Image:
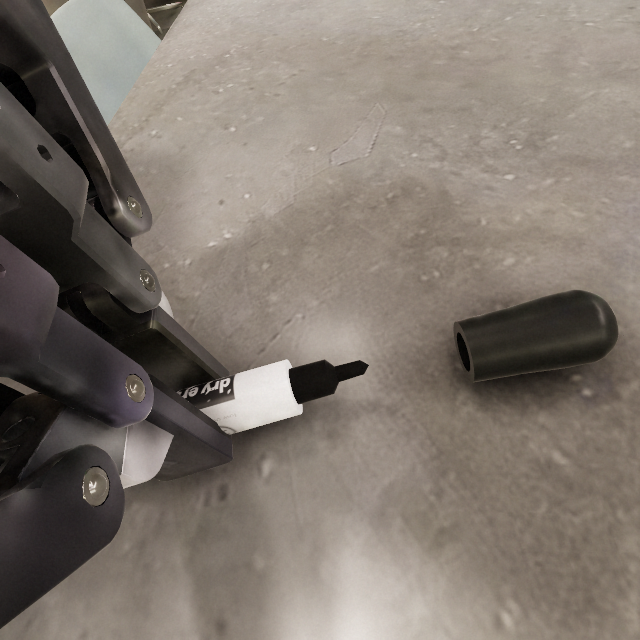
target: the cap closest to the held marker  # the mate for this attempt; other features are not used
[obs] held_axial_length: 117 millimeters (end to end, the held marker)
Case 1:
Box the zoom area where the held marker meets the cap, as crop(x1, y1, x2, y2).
crop(260, 180, 520, 440)
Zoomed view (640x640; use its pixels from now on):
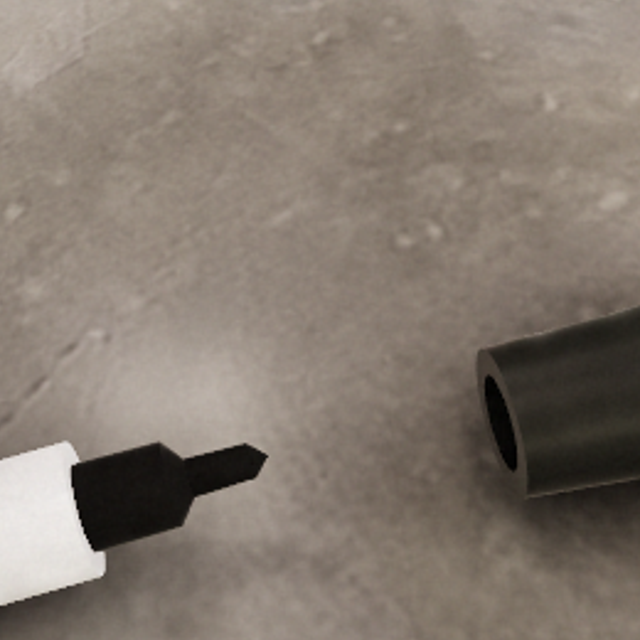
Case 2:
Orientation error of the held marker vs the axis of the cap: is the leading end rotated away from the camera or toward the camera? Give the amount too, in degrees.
Away, 2.8 degrees
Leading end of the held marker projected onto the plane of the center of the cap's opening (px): (498, 404)
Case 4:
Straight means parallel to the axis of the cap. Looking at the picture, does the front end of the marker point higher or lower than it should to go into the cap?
higher
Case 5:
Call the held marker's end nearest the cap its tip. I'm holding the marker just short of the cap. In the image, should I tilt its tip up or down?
Down
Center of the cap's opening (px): (500, 422)
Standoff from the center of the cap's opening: 24.7 mm
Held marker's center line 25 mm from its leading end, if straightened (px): (48, 504)
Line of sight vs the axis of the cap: 78.6 degrees
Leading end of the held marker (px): (268, 455)
